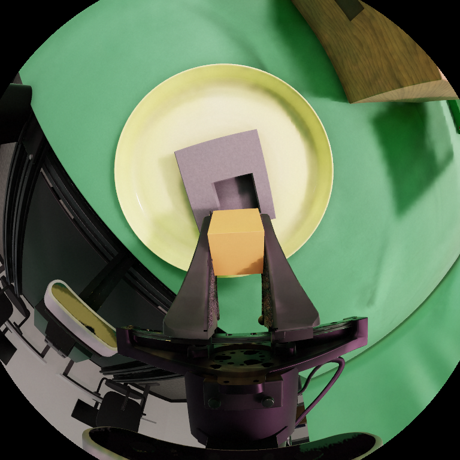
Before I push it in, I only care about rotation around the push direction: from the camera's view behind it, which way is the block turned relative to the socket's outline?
Clockwise

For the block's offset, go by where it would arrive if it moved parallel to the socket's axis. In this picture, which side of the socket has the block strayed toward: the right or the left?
It has strayed toward the left.

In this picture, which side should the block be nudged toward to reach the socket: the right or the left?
It should be nudged toward the right.

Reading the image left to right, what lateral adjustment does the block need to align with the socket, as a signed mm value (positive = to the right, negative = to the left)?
+1.3 mm

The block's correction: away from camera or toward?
Toward the camera.

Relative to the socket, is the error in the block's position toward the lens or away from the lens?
Away from the lens

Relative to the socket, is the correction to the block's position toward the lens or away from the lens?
Toward the lens

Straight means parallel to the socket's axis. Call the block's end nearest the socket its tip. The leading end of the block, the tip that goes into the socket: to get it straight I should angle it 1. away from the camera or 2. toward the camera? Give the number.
1

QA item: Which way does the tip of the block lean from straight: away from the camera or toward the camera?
The tip leans 7° toward the camera.
